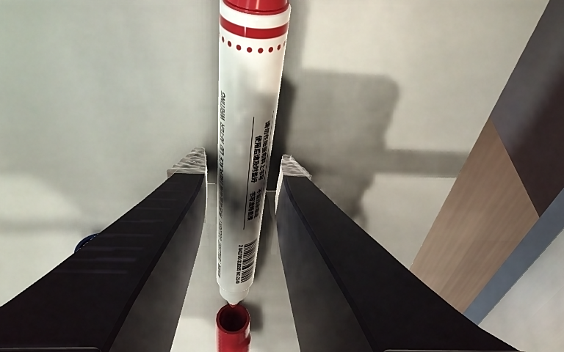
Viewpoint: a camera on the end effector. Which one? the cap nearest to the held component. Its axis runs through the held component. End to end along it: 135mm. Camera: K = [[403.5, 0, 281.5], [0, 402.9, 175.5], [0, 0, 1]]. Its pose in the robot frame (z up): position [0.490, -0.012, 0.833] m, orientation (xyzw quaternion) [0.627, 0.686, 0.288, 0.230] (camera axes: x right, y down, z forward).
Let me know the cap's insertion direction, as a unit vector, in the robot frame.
[1.00, 0.00, 0.00]
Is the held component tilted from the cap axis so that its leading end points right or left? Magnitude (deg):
left, 1°
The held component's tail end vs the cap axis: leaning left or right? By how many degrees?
right, 1°
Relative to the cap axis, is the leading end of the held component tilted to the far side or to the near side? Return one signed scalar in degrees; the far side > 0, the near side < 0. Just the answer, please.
+1
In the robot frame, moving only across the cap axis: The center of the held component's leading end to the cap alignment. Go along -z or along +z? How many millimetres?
+z, 2.2 mm
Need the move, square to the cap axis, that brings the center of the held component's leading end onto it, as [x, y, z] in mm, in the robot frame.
[0.0, 0.3, 2.2]
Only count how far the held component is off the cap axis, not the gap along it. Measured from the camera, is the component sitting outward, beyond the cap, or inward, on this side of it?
Outward
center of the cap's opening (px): (233, 318)
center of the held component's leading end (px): (232, 306)
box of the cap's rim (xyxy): [219, 305, 246, 331]
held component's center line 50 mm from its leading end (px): (238, 235)
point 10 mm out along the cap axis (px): (233, 306)
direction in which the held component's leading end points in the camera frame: [-0.12, 0.72, 0.68]
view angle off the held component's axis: 28°
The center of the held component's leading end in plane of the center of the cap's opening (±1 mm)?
no
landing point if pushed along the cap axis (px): (232, 313)
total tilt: 1°
